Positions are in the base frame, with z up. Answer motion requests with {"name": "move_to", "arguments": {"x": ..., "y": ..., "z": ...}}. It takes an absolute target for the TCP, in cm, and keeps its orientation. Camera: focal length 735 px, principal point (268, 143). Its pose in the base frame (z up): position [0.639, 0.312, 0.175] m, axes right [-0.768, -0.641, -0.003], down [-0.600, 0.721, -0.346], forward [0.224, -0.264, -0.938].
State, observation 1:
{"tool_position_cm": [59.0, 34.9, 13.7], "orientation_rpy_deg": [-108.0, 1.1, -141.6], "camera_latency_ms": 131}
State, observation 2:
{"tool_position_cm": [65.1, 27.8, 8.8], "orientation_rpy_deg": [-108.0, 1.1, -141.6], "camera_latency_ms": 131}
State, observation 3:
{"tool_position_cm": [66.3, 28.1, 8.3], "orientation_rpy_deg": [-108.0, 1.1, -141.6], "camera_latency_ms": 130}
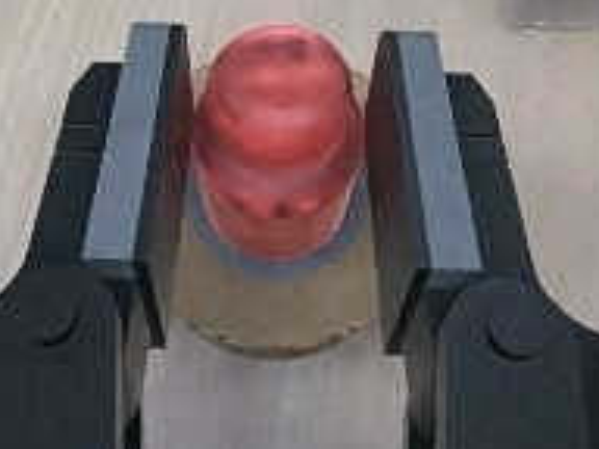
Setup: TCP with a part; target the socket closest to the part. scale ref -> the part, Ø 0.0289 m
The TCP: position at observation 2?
[65.1, 27.8, 8.8]
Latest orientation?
[-108.0, 1.1, -141.6]
